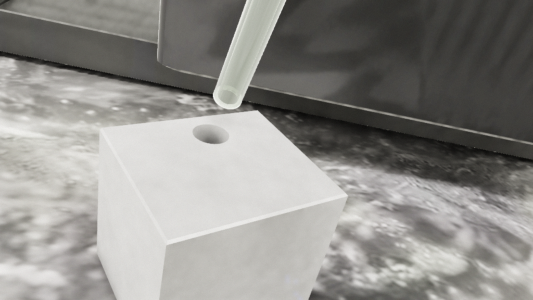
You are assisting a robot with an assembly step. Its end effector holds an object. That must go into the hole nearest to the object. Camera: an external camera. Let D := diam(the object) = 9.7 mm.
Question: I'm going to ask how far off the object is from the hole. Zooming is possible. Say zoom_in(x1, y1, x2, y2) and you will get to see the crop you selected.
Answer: zoom_in(90, 0, 310, 220)
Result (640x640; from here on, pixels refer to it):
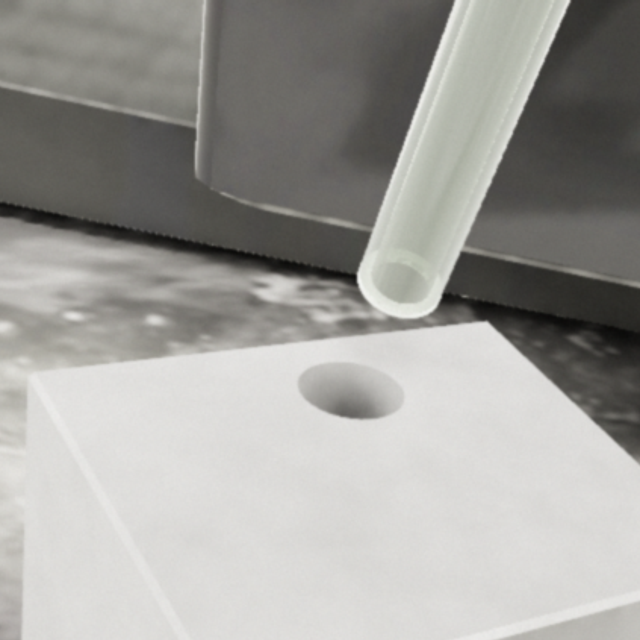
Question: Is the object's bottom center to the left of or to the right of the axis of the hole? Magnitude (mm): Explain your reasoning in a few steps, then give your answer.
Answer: Bottom at (399, 285), hole at (351, 389)
Gap along the axis ≈ 10.6 mm
Pushed straight in, it lands at (384, 365)
Its miss has a component of 28.2 px to the right
Scale that way ≈ 8.67 px/mm
Offset = 28.2 / 8.67 = 3.3 mm
Answer: 3.3 mm right
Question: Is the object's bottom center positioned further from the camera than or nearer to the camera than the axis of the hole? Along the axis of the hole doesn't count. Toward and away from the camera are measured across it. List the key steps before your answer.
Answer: Bottom at (399, 285), hole at (351, 389)
Gap along the axis ≈ 10.6 mm
Pushed straight in, it lands at (384, 365)
Its miss has a component of 30.2 px further from the camera
Scale that way ≈ 4.34 px/mm
Offset = 30.2 / 4.34 = 7.0 mm
Answer: further
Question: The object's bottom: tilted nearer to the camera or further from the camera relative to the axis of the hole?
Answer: further
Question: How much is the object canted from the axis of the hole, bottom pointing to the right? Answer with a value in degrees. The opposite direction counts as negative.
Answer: -8
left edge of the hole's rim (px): (297, 380)
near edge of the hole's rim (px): (346, 418)
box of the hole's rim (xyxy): [297, 362, 404, 419]
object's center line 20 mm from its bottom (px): (450, 157)
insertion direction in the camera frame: [-0.21, 0.83, 0.52]
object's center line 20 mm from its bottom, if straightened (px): (429, 118)
